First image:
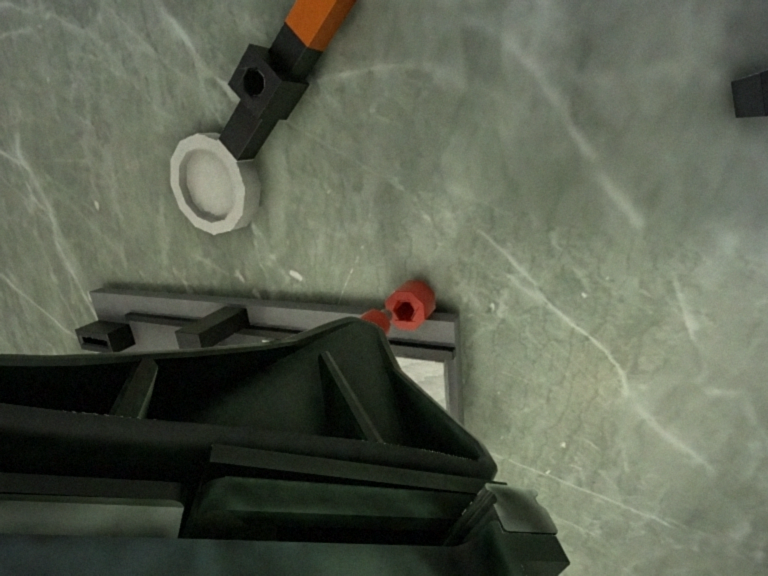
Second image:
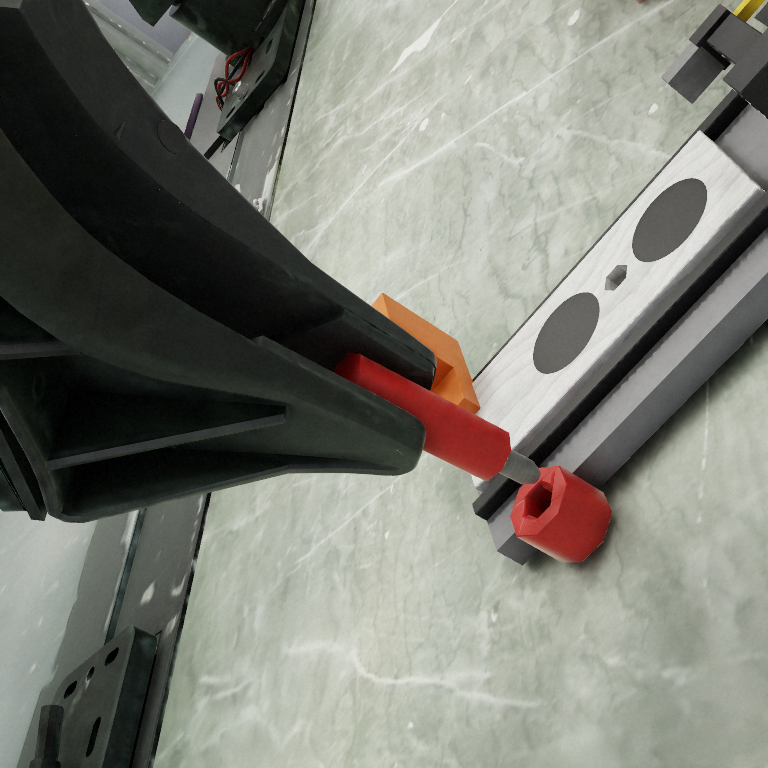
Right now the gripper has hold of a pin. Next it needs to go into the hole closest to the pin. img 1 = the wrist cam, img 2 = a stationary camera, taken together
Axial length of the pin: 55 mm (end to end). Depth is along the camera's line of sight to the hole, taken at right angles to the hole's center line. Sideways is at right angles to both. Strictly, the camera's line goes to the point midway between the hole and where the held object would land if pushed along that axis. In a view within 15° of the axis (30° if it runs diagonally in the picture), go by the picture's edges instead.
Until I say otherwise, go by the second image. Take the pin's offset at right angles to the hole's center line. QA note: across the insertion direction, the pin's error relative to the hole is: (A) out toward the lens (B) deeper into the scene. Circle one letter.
A

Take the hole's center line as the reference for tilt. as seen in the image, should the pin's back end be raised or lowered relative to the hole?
it should be raised.

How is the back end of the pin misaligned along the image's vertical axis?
Tilted down

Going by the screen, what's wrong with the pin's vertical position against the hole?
It's high

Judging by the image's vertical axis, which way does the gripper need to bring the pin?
Down

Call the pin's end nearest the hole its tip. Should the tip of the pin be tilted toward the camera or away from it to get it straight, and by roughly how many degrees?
Toward the camera, 3°

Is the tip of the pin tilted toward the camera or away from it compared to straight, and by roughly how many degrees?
Away from the camera, 3°

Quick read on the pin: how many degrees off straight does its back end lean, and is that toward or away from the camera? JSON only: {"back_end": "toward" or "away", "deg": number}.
{"back_end": "toward", "deg": 3}
